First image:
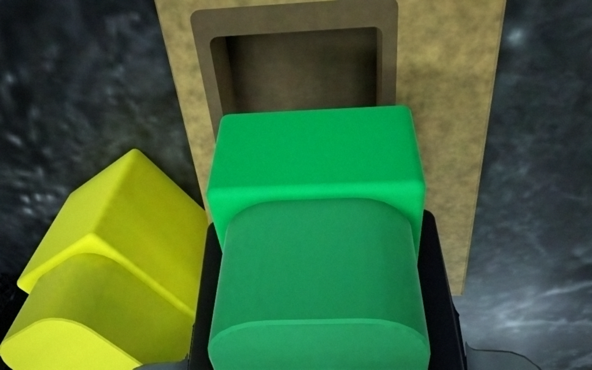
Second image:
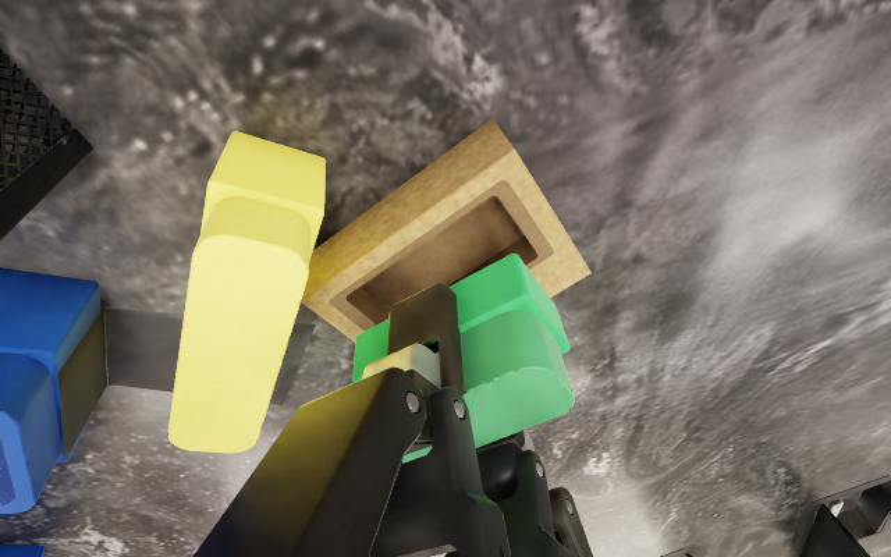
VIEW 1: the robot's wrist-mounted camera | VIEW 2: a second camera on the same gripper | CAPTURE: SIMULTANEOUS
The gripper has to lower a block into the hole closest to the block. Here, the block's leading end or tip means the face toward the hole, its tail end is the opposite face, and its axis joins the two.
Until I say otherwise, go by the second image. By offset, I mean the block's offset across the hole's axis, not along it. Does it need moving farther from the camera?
No.
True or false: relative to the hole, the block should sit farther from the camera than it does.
False
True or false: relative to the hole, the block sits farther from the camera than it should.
True
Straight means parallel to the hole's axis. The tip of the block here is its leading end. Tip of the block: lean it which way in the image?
Left
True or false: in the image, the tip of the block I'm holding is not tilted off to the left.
True
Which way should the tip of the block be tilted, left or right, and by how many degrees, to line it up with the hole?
Left, 7 degrees
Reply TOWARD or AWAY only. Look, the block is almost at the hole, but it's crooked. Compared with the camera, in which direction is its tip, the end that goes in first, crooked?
TOWARD
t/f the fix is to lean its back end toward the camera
true
